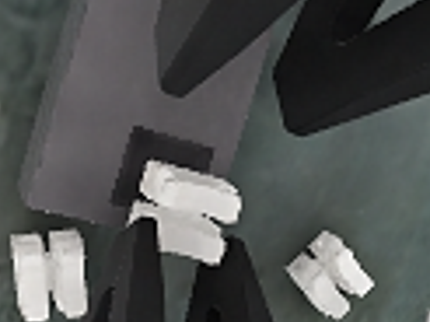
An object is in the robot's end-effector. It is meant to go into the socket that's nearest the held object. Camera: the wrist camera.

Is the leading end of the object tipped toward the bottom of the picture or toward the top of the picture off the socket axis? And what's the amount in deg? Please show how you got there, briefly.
Leading end at (174, 204)
10 mm back along its center line: (189, 218)
If it were straight, that would be at (190, 217)
The difference has a component of 1.1 px toward the bottom of the picture
At about 4.46 px/mm, that's 1.1 / 4.46 = 0.2 mm
Its tail end leans asin(0.2 / 10) = 1° that way, so its leading end points toward the top of the picture
So: 1° up
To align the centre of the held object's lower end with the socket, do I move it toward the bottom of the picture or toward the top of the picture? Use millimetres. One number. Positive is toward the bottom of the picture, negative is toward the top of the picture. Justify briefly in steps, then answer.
Leading end at (174, 204), socket at (163, 175)
Gap along the axis ≈ 2.6 mm
Pushed straight in, it lands at (171, 201)
Its miss has a component of 25.7 px toward the bottom of the picture
Scale that way ≈ 4.2 px/mm
Offset = 25.7 / 4.2 = 6.1 mm
So: -6.1
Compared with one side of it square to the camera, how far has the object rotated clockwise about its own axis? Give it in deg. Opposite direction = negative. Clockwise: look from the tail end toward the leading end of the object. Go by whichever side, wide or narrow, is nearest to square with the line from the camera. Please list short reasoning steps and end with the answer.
Across its leading end, its midline runs from (162, 238) to (186, 169)
Square to the camera, that would run from (148, 231) to (200, 177)
So it's rolled about 27° counterclockwise
So: -27
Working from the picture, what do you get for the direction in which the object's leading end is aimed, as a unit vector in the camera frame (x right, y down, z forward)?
[-0.19, -0.25, 0.95]
